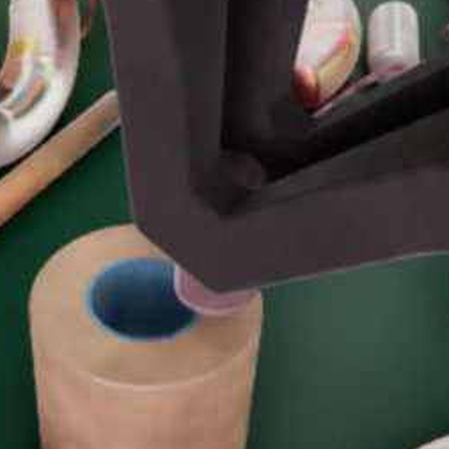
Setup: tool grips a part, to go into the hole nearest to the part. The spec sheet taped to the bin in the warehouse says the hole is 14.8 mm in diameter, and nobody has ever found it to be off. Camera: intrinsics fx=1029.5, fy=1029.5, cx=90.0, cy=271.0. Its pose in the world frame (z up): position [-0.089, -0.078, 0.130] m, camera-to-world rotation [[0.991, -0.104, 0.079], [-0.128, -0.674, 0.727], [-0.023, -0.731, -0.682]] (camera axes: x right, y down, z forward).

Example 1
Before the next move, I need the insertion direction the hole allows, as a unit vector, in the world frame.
[0.00, 0.00, -1.00]
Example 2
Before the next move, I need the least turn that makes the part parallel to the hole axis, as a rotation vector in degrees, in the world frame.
[1, 1, 0]
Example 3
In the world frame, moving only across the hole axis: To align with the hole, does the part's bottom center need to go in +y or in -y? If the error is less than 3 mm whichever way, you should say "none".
+y
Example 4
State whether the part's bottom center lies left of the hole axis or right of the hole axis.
right
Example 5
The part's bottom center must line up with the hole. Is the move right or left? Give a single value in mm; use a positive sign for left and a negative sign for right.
9.3
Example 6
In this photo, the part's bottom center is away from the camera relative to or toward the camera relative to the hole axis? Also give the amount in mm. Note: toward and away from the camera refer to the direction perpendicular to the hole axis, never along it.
toward, 2.5 mm
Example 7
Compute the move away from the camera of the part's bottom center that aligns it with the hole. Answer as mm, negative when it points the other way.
2.5
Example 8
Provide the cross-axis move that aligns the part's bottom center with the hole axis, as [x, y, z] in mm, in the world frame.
[-8.5, 4.5, 0.0]
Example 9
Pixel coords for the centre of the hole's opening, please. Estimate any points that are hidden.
(145, 297)
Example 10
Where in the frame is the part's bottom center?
(215, 290)
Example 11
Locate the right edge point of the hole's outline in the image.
(200, 300)
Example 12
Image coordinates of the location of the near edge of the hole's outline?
(141, 338)
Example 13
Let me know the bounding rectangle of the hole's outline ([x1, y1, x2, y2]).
[90, 260, 200, 338]
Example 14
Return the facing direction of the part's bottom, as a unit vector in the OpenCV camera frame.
[0.04, 0.74, 0.67]
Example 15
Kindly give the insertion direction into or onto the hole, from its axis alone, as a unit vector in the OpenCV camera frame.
[0.02, 0.73, 0.68]
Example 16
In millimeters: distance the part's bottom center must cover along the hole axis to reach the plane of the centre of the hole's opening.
4.4 mm
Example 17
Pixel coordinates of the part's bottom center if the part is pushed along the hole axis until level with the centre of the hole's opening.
(213, 314)
